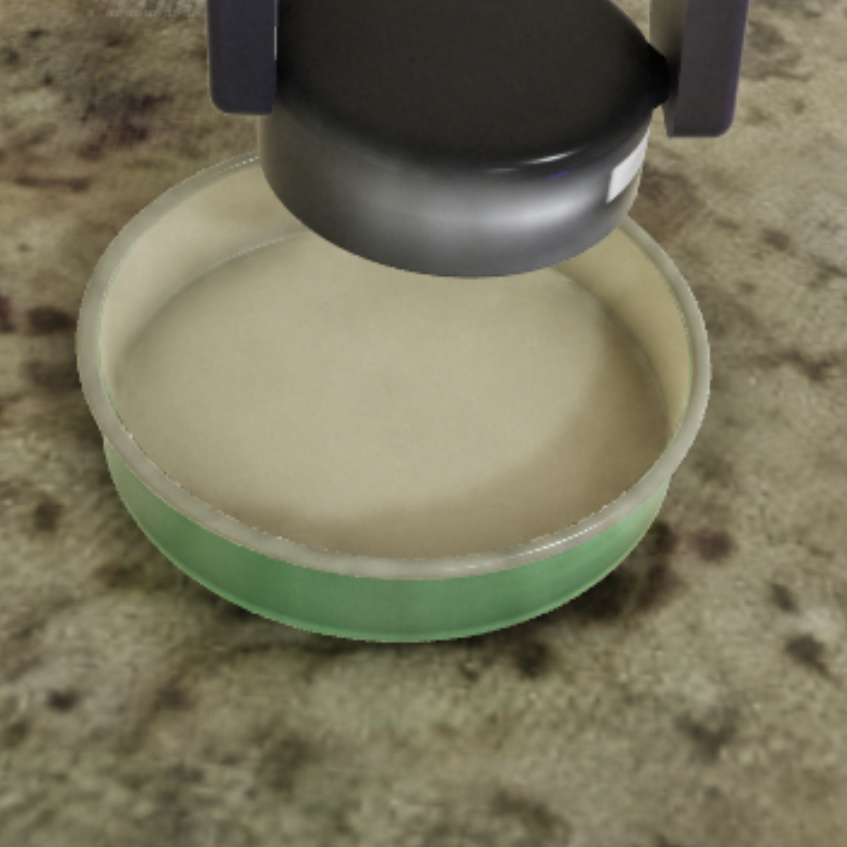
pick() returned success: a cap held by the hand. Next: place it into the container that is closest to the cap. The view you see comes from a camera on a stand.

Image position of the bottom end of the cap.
[450, 154]

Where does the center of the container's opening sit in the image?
[401, 324]

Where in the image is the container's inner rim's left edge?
[98, 297]

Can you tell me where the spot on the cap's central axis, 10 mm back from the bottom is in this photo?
[458, 75]

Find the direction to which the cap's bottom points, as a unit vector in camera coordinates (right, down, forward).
[-0.13, 0.70, 0.70]

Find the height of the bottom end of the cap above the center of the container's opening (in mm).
29 mm

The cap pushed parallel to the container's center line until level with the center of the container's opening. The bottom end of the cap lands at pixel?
[431, 350]

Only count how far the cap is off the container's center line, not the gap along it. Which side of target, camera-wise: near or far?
Near.

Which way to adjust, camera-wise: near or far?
Far.
